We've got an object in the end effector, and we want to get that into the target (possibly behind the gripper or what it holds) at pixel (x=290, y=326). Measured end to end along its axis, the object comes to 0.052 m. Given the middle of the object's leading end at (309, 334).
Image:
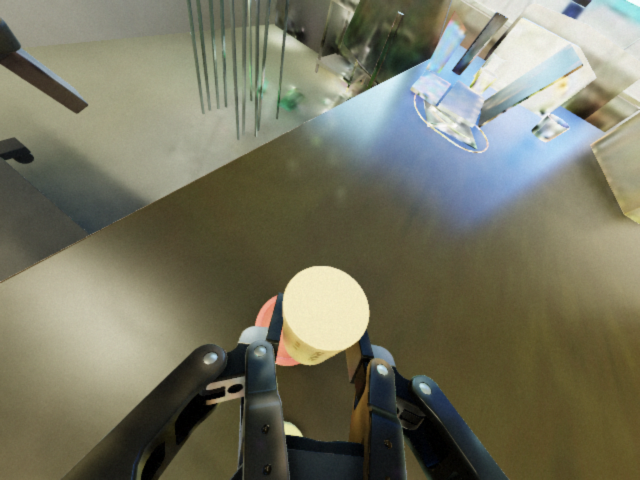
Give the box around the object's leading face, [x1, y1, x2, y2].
[282, 308, 335, 365]
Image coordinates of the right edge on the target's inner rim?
(318, 327)
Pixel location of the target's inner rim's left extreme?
(260, 324)
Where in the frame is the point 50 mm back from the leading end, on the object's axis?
(326, 304)
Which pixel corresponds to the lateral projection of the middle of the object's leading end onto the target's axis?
(295, 320)
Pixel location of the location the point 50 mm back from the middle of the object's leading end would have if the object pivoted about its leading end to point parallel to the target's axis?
(333, 321)
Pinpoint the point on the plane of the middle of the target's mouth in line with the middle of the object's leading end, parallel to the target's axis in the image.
(302, 338)
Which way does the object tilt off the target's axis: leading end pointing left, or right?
Right
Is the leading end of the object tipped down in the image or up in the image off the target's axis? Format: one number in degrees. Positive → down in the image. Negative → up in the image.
10
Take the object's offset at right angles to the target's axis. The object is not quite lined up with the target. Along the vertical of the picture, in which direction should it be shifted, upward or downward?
Upward
